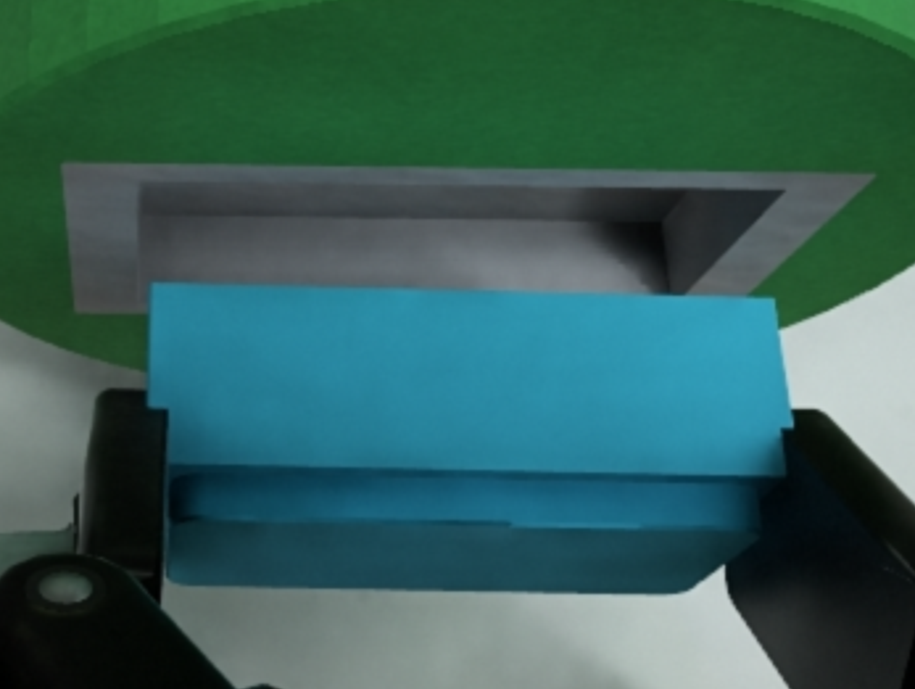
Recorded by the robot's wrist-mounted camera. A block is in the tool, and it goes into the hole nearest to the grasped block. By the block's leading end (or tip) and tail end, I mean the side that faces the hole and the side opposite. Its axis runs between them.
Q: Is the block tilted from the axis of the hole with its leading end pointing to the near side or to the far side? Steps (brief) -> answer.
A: If it were straight, the block would be seen about 72° from end-on
It's seen about 68° from end-on
Its tail end leans 72 - 68 = 4° to the near side, so its leading end points to the far side
=> far side

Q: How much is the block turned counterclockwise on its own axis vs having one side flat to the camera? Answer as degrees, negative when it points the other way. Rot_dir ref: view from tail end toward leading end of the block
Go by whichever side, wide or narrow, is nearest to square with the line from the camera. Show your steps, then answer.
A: Across its leading end, its midline runs from [147, 343] to [721, 356]
Square to the camera, that would run from [152, 364] to [735, 333]
So it's rolled about 11° clockwise
=> -11

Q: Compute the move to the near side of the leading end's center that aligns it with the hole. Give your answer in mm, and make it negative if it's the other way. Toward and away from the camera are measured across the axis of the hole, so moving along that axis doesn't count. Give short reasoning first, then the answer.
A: Leading end at [435, 349], hole at [432, 250]
Gap along the axis ≈ 14.3 mm
Pushed straight in, it lands at [428, 229]
Its miss has a component of 21.3 px to the near side
Scale that way ≈ 3.25 px/mm
Offset = 21.3 / 3.25 = 6.6 mm
=> -6.6

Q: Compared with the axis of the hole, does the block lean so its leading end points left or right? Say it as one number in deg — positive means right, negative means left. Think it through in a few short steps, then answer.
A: Leading end at [435, 349]
20 mm back along its center line: [445, 525]
If it were straight, that would be at [446, 528]
The difference has a component of 0.2 px left
At about 9.58 px/mm, that's 0.2 / 9.58 = 0.0 mm
Its tail end leans asin(0.0 / 20) = 0° that way
=> 0
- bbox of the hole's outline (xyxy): [136, 180, 786, 307]
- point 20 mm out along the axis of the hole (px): [442, 415]
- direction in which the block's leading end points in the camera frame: [0.01, -0.91, 0.41]
